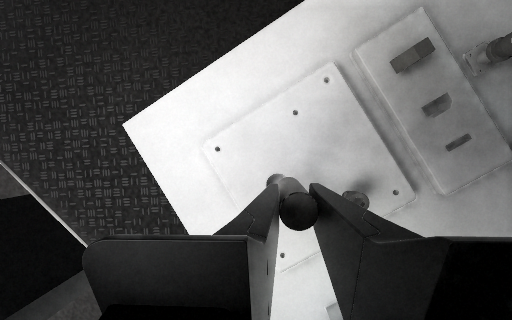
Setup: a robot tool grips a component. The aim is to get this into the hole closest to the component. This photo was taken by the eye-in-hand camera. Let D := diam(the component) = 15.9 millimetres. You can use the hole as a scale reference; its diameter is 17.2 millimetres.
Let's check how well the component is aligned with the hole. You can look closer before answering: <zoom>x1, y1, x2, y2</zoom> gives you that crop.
<zoom>240, 140, 340, 240</zoom>
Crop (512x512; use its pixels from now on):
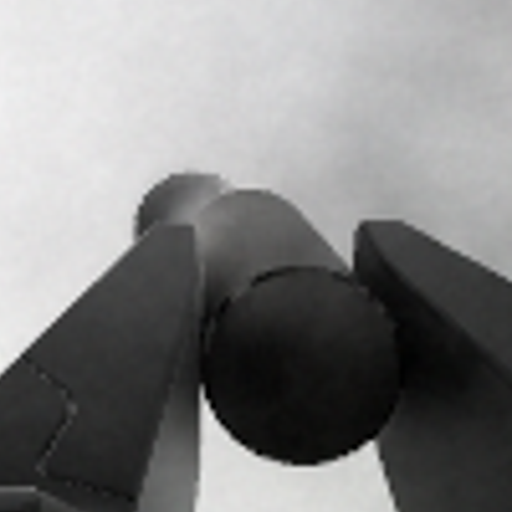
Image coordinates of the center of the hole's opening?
(195, 233)
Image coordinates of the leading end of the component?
(249, 253)
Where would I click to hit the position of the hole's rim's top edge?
(196, 171)
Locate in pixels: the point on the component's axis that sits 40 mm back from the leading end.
(288, 337)
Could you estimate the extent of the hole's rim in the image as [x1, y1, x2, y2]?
[134, 172, 257, 294]
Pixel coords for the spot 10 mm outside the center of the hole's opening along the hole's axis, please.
(197, 245)
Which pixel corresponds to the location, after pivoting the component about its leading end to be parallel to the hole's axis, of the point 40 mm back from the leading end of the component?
(280, 337)
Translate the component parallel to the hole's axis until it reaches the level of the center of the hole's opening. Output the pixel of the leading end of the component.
(240, 229)
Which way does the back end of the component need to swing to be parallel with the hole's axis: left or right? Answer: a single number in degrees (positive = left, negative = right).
1.0
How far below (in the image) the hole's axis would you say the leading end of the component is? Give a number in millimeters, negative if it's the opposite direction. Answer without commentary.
-1
